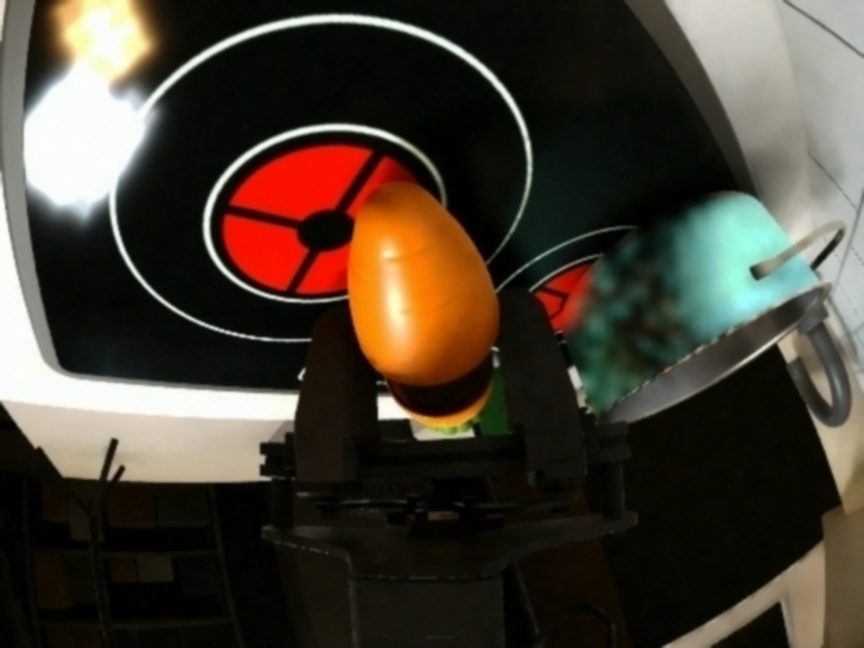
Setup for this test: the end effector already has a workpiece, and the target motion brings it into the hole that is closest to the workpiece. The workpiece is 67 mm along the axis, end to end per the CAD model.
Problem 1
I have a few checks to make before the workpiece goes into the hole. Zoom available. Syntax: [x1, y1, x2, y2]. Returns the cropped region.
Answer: [250, 80, 650, 480]
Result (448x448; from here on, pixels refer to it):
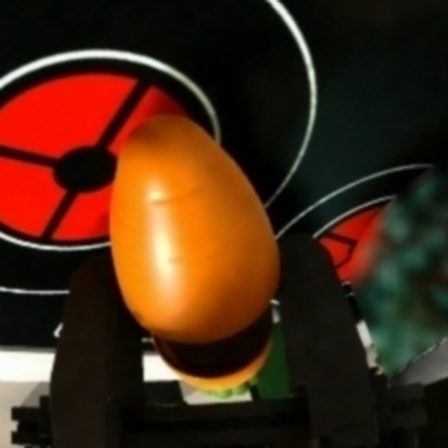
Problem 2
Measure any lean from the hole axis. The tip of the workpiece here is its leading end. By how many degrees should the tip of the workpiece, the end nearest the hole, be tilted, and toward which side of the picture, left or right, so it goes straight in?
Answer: 1.7° to the right
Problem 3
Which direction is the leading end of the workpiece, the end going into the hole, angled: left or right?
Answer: left
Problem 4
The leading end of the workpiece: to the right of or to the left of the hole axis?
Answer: right
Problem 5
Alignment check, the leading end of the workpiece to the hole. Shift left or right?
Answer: left
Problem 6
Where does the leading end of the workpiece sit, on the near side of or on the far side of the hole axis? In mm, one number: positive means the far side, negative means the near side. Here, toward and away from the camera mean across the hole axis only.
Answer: -2.3
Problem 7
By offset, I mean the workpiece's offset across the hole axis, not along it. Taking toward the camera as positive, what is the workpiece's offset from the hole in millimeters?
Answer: 2.3 mm
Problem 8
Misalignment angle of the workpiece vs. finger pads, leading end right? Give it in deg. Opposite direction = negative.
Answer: 0.5
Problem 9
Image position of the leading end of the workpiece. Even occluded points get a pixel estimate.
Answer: (213, 311)
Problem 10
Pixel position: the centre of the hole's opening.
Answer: (210, 319)
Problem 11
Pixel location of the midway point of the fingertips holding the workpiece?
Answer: (203, 259)
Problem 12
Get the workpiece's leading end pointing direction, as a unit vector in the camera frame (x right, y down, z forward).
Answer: [0.15, 0.51, 0.85]
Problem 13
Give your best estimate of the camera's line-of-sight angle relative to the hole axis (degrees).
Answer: 23.4
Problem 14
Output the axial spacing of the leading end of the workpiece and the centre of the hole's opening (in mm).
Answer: 9.9
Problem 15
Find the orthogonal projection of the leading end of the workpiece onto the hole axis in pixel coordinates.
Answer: (205, 306)
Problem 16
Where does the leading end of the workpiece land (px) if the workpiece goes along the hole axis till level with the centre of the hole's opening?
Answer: (217, 324)
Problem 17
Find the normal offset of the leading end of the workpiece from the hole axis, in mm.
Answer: 2.8
